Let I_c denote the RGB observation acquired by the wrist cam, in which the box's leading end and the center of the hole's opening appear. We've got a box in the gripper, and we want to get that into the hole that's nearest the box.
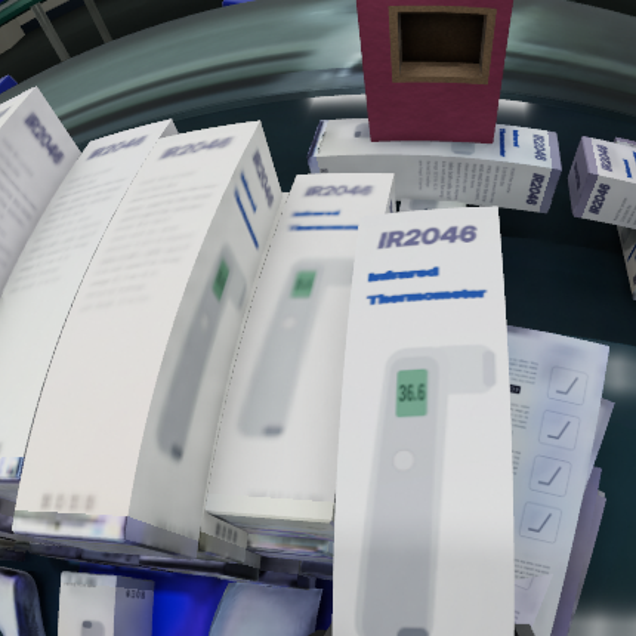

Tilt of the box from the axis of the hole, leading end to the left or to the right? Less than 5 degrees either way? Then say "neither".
neither
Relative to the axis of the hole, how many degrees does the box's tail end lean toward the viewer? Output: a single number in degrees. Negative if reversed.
-1
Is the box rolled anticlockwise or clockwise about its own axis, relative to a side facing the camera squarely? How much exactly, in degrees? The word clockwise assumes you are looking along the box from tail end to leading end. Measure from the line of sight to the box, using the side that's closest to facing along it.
anticlockwise, 7 degrees
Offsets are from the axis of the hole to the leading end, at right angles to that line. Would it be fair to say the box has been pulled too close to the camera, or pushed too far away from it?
pushed
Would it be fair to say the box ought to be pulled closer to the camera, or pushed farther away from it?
pulled
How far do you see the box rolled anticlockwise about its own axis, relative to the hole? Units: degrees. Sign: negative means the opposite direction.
8
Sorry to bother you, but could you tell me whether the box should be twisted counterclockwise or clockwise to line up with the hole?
Clockwise
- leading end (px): [435, 250]
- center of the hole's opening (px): [441, 45]
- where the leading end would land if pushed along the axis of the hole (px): [441, 59]
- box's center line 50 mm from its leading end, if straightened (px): [433, 358]
